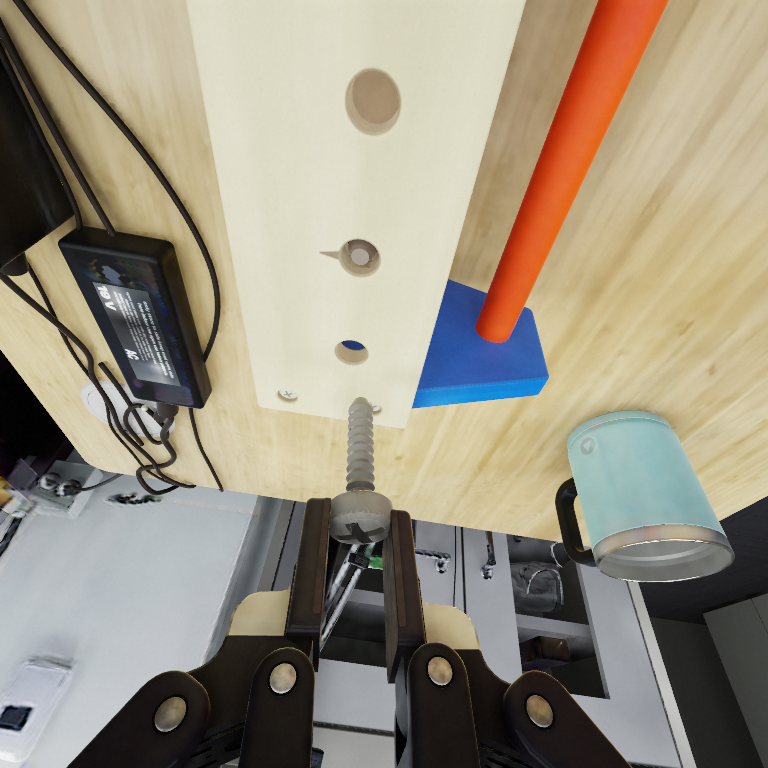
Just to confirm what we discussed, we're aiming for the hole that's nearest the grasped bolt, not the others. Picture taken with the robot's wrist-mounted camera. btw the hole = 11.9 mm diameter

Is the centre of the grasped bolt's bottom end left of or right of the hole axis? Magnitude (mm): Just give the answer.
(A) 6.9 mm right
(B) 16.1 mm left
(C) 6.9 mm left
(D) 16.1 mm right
A
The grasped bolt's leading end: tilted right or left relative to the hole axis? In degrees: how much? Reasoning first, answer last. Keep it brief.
Leading end at (360, 402)
50 mm back along its center line: (360, 533)
If it were straight, that would be at (337, 534)
The difference has a component of 21.7 px right
At about 3.47 px/mm, that's 21.7 / 3.47 = 6.3 mm
Its back end leans asin(6.3 / 50) = 7° that way, so its leading end points left
Final answer: Left, 7°
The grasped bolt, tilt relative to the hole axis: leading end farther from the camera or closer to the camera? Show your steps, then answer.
If it were straight, the grasped bolt would be seen about 51° from end-on
It's seen about 49° from end-on
Its back end leans 51 - 49 = 2° closer to the camera, so its leading end points farther from the camera
Final answer: Farther
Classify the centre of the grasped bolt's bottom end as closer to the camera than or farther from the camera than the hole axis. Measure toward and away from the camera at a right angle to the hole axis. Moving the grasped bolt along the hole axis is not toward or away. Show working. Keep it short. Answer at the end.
Leading end at (360, 402), hole at (351, 353)
Gap along the axis ≈ 15.5 mm
Pushed straight in, it lands at (365, 372)
Its miss has a component of 15.9 px farther from the camera
Scale that way ≈ 1.8 px/mm
Offset = 15.9 / 1.8 = 8.8 mm
Final answer: Farther
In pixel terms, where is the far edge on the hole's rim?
(349, 364)
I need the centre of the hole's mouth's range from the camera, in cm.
15.3 cm
